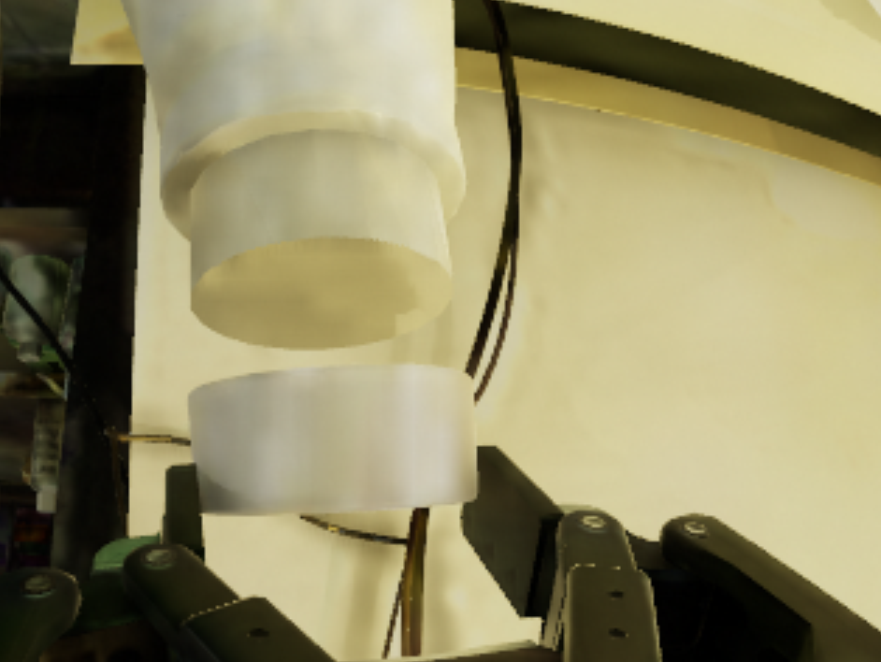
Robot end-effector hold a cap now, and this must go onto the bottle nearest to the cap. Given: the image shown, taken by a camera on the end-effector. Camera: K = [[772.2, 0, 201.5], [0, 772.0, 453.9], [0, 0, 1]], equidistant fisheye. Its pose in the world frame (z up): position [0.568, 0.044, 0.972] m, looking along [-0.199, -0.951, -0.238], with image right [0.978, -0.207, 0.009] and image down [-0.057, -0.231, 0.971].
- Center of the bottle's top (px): (323, 302)
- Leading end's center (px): (329, 384)
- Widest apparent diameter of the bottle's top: 264 px
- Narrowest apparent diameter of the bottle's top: 112 px
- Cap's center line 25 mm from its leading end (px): (336, 500)
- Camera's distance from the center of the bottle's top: 16.3 cm
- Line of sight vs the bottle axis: 65 deg
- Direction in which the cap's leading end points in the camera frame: [-0.05, -1.00, 0.04]
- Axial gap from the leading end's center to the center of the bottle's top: 14.5 mm
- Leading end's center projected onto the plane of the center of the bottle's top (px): (325, 323)
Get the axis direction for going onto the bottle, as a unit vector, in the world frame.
[0.00, 0.00, -1.00]
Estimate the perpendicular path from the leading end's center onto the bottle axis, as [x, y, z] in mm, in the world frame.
[0.1, 11.2, 0.0]
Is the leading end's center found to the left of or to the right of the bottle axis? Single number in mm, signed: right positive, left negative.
+0.3
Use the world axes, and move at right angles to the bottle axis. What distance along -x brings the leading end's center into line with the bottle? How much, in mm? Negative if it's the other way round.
-0.1
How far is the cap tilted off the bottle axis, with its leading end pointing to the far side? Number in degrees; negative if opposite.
-12
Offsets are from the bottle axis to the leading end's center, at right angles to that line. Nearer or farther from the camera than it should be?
farther
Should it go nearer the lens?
Yes
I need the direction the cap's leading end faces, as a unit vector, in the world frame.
[0.00, 0.20, -0.98]
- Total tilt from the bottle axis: 12 deg
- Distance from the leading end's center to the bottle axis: 11.2 mm
